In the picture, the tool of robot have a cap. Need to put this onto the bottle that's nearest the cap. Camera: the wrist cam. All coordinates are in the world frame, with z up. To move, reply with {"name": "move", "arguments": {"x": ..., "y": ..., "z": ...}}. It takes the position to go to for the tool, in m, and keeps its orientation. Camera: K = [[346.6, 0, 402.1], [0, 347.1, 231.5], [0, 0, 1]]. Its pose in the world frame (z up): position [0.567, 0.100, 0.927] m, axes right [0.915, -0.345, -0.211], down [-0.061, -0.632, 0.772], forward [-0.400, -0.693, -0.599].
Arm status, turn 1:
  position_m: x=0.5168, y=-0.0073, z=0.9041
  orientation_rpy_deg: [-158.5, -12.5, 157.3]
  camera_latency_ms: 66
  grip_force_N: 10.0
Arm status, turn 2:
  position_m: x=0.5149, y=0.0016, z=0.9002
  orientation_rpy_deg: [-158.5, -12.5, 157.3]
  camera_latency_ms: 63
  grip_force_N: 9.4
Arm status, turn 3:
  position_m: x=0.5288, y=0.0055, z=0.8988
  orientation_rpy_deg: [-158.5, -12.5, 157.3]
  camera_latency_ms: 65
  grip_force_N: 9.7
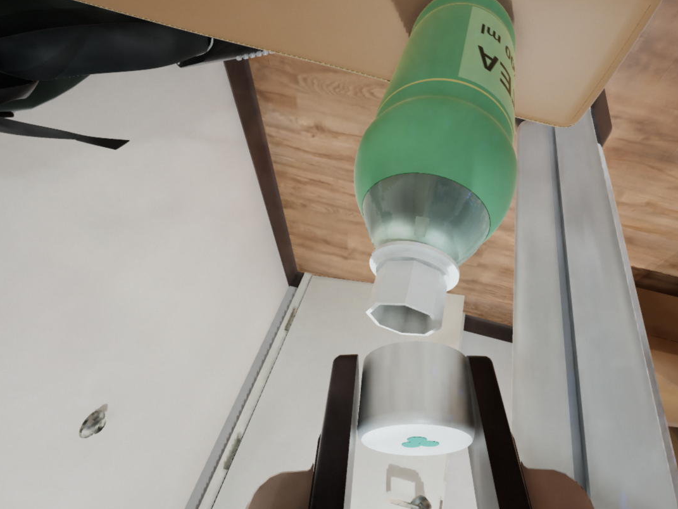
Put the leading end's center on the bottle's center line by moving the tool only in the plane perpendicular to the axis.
{"name": "move", "arguments": {"x": 0.5215, "y": 0.0049, "z": 0.8988}}
